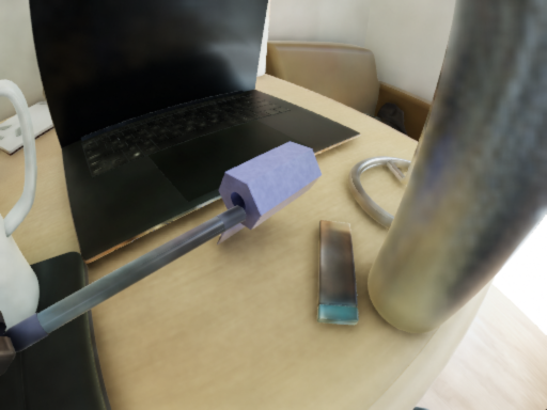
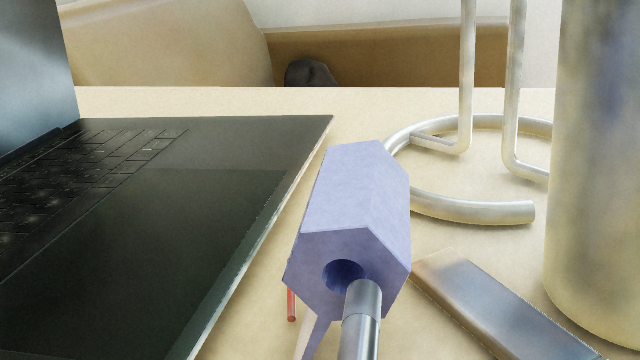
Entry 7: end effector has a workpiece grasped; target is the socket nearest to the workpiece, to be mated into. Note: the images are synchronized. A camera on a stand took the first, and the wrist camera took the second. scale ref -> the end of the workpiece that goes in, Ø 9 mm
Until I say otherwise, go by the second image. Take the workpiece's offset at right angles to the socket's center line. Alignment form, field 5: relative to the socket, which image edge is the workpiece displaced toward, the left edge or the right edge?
Right edge
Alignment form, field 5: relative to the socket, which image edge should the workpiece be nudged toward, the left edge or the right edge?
Left edge
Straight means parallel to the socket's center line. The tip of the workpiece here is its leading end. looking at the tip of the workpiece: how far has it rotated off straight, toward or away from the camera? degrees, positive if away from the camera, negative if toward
+6°
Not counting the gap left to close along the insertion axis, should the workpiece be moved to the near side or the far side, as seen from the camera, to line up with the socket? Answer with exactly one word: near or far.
near
